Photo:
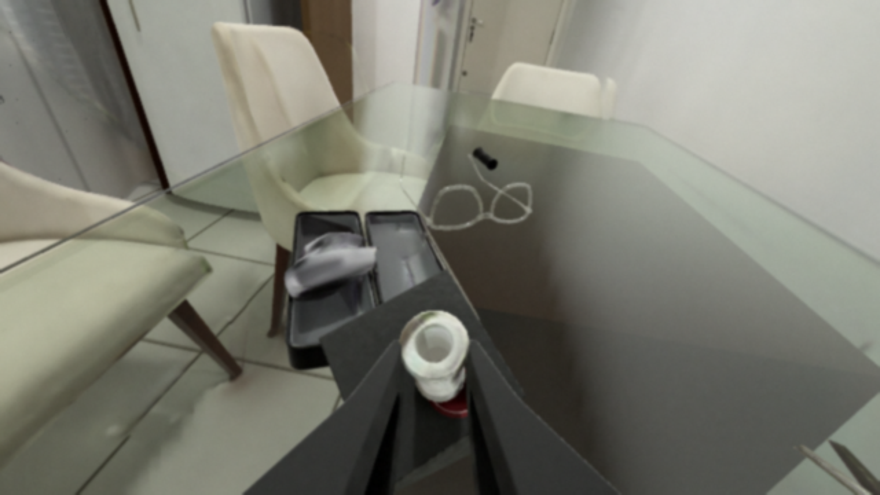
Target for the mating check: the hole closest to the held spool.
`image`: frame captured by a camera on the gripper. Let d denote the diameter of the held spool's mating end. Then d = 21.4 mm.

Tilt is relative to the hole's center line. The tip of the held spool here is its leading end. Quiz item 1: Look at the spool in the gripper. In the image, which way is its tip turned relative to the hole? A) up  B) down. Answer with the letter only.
B

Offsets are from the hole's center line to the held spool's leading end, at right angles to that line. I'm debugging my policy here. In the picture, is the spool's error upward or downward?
Upward

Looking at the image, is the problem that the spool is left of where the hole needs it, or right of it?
It's left of it.

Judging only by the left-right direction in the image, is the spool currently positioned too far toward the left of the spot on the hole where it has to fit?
Yes
